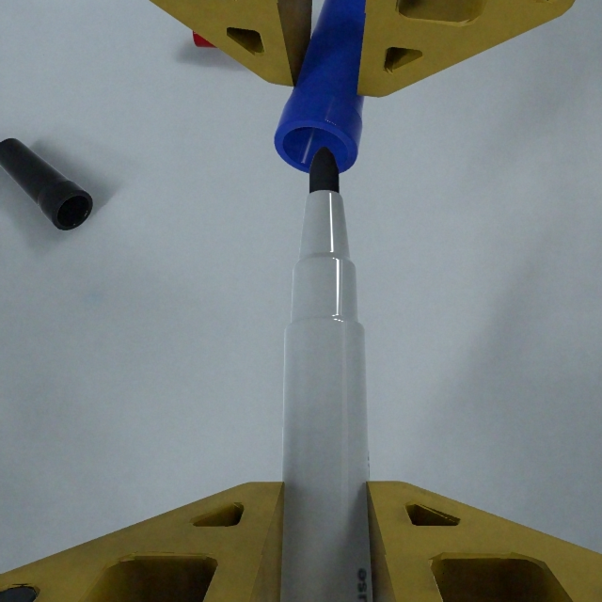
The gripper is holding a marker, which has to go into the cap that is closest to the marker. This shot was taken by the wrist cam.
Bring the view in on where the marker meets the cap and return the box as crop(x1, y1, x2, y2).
crop(170, 0, 490, 320)
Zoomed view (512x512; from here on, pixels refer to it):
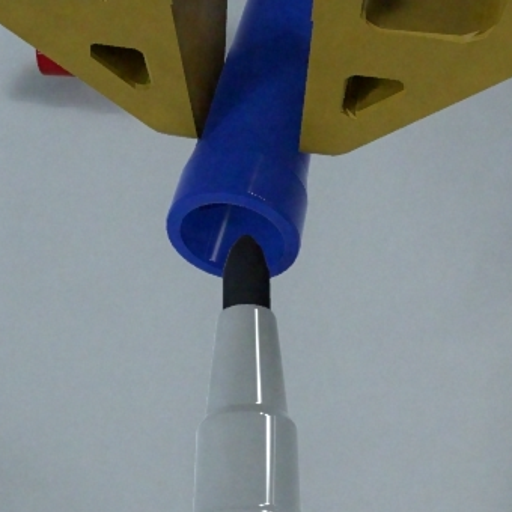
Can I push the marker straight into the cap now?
No. Swing the marker's tail end 12 degrees left and 6 degrees to the near side, pivoting on its leading end. Move the marker 5 mm to the far side. Then guide it straight in.
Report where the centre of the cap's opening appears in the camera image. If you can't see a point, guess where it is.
(231, 240)
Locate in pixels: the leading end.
(246, 236)
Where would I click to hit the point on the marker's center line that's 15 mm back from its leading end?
(246, 379)
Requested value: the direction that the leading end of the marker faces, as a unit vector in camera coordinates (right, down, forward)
[0.01, -0.95, 0.32]
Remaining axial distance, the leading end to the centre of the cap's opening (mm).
3 mm
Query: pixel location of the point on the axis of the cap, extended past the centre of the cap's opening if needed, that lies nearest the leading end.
(226, 261)
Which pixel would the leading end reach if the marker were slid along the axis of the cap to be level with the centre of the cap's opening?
(251, 215)
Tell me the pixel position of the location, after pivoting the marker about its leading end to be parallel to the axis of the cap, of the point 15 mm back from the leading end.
(214, 366)
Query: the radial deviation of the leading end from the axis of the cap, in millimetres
5
